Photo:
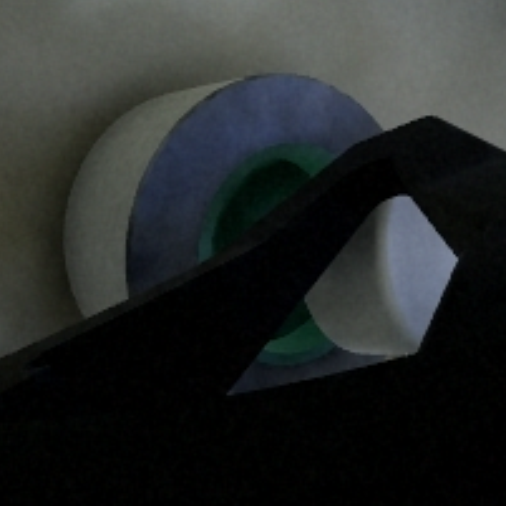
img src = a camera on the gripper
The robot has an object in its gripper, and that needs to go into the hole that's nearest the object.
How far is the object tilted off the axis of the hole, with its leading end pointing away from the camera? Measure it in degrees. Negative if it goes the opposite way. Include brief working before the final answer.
Leading end at [363, 258]
10 mm back along its center line: [415, 254]
If it were straight, that would be at [410, 264]
The difference has a component of 5.0 px further from the camera
At about 4.44 px/mm, that's 5.0 / 4.44 = 1.1 mm
Its rear end leans asin(1.1 / 10) = 6° that way, so its leading end points nearer to the camera
Answer: -6
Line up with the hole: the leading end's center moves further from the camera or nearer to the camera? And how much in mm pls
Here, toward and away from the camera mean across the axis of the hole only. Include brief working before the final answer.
Leading end at [363, 258], hole at [298, 255]
Gap along the axis ≈ 8.3 mm
Pushed straight in, it lands at [329, 254]
Its miss has a component of 31.2 px further from the camera
Scale that way ≈ 4.66 px/mm
Offset = 31.2 / 4.66 = 6.7 mm
Answer: 6.7 mm nearer
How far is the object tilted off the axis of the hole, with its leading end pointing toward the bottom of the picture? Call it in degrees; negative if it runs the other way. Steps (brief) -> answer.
Leading end at [363, 258]
10 mm back along its center line: [415, 254]
If it were straight, that would be at [410, 264]
The difference has a component of 10.4 px toward the top of the picture
At about 6.59 px/mm, that's 10.4 / 6.59 = 1.6 mm
Its rear end leans asin(1.6 / 10) = 9° that way, so its leading end points toward the bottom of the picture
Answer: 9
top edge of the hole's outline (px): [312, 157]
